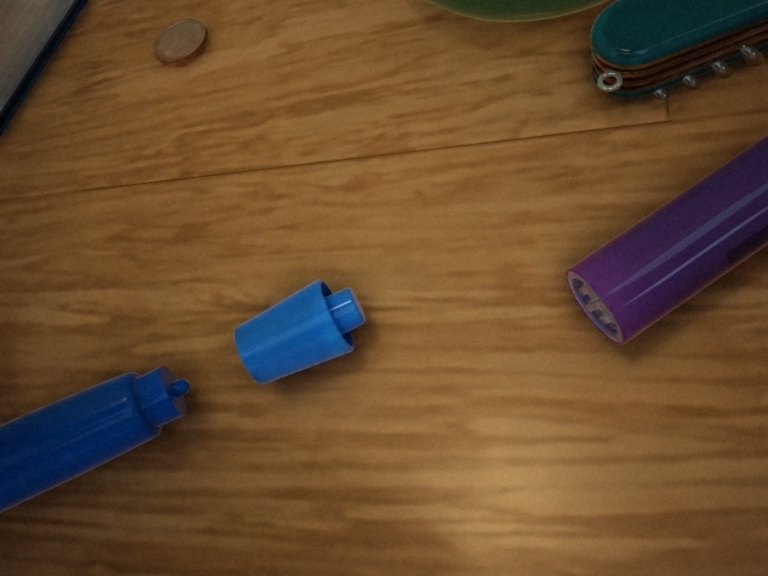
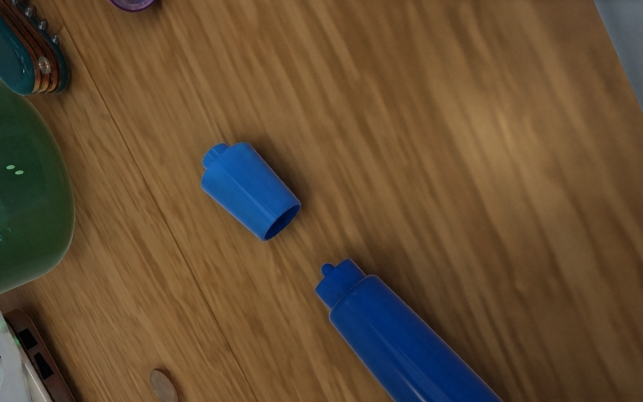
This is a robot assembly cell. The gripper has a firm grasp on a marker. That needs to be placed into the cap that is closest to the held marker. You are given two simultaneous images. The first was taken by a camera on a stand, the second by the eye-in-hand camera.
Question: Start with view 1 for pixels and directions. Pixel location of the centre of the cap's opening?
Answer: (250, 355)

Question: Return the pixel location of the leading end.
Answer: (189, 383)

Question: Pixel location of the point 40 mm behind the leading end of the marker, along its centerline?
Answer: (23, 458)

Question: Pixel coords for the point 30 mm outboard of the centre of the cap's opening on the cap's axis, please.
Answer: (134, 410)

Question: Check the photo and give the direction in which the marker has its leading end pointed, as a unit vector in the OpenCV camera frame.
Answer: [0.91, -0.41, 0.07]

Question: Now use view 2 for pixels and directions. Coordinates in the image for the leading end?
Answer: (323, 264)

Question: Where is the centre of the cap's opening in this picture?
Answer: (282, 222)

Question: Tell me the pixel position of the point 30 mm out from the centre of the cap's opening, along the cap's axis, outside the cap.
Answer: (365, 305)

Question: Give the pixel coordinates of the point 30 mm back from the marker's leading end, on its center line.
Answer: (408, 358)

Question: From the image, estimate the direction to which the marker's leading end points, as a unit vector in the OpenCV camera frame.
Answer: [-0.66, -0.67, 0.33]

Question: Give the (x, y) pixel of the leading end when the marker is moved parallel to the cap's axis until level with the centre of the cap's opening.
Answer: (281, 223)

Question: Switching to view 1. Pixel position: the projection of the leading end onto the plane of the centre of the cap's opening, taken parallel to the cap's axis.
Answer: (249, 354)

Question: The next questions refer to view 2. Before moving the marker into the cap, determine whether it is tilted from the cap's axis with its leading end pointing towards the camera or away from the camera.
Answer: away

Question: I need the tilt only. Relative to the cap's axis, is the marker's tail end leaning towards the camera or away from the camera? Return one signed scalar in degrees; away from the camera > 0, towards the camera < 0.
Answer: -7.9

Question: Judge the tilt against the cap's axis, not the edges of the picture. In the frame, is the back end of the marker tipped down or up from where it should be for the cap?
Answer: down
